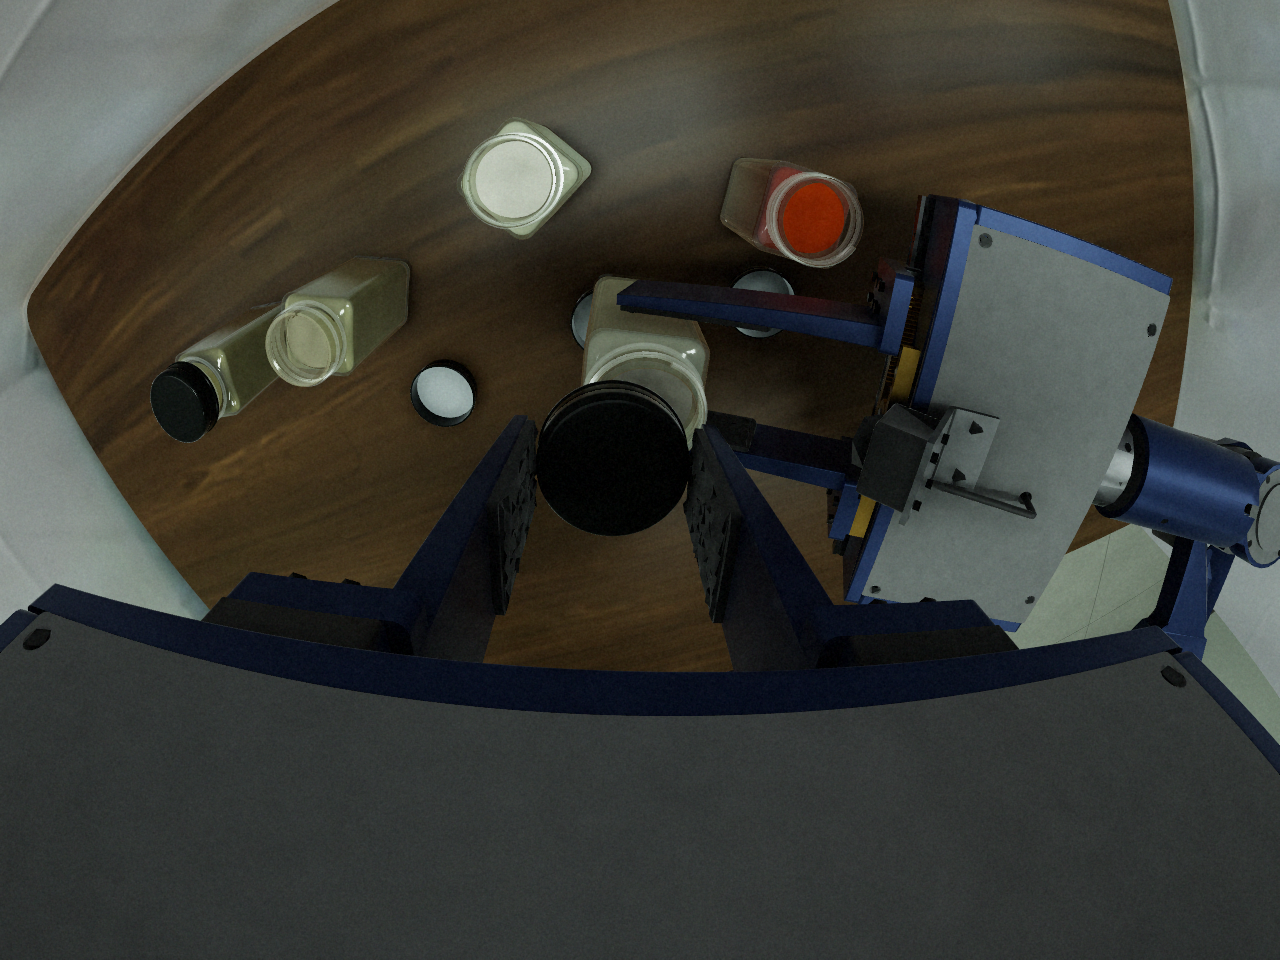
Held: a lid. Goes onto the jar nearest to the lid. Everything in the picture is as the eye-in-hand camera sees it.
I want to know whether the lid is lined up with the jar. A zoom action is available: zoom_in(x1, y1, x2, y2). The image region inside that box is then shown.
zoom_in(460, 270, 770, 580)
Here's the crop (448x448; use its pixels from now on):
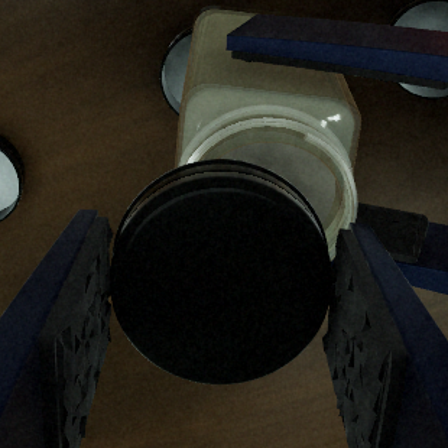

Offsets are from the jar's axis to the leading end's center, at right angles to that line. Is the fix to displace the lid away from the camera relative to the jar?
No

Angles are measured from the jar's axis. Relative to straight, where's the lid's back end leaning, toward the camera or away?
It's leaning toward the camera.

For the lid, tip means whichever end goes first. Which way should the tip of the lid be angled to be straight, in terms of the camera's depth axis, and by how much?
Toward the camera, 10°

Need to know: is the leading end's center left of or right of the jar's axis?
left

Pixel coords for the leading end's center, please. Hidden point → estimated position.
[220, 263]

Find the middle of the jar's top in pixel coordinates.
[267, 215]

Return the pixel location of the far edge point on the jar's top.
[270, 290]

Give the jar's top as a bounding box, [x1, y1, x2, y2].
[179, 133, 354, 289]

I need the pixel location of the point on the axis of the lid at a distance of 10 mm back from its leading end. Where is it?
[221, 283]

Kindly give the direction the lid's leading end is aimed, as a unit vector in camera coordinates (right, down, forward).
[-0.05, -0.39, 0.92]

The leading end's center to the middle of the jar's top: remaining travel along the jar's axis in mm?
13 mm

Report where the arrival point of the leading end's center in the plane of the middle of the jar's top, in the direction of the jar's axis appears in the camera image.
[220, 232]

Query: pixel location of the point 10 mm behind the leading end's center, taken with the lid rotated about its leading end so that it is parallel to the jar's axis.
[220, 292]

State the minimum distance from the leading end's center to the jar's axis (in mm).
10 mm
